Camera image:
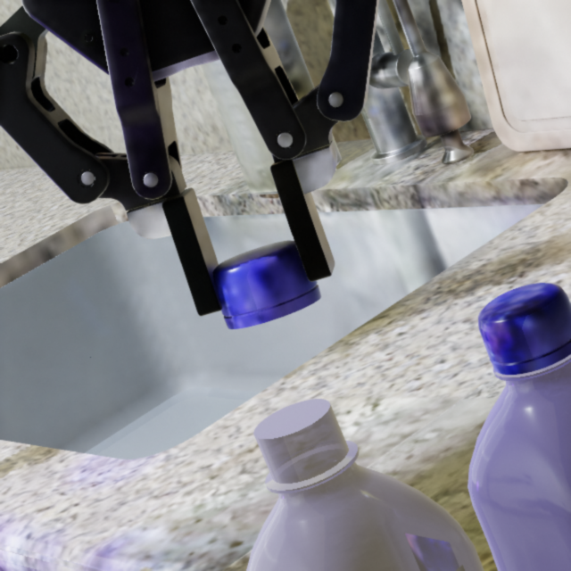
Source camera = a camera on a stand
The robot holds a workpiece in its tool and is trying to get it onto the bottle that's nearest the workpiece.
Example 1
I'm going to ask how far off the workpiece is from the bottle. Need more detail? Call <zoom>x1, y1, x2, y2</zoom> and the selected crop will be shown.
<zoom>160, 220, 420, 480</zoom>
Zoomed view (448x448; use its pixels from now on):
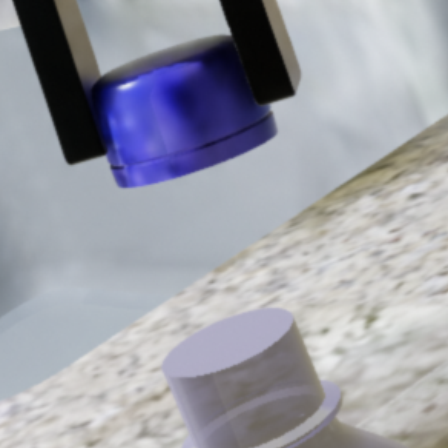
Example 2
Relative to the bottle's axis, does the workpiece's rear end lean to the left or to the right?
right
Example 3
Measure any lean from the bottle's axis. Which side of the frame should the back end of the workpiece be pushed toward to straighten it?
Left
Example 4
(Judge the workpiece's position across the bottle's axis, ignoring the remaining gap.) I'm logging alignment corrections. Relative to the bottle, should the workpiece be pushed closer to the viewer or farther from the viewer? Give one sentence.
It should be pushed farther from the viewer.
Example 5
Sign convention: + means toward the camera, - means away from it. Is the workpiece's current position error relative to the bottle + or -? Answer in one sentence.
The error is +.
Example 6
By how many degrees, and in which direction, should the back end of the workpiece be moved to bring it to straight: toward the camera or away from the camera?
8°, toward the camera
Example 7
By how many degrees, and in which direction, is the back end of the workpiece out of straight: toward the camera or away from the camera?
8°, away from the camera
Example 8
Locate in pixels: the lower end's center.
[197, 157]
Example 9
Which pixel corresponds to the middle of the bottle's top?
[227, 341]
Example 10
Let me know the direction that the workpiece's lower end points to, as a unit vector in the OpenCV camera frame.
[0.32, 0.94, 0.14]
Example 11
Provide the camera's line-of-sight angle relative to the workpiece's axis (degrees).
82°
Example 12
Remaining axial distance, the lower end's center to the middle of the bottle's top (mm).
35 mm
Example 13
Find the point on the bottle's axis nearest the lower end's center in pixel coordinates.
[156, 170]
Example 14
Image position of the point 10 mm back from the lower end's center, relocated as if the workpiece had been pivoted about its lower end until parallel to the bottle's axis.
[177, 108]
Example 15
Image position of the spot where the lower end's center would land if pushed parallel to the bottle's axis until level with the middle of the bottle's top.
[267, 329]
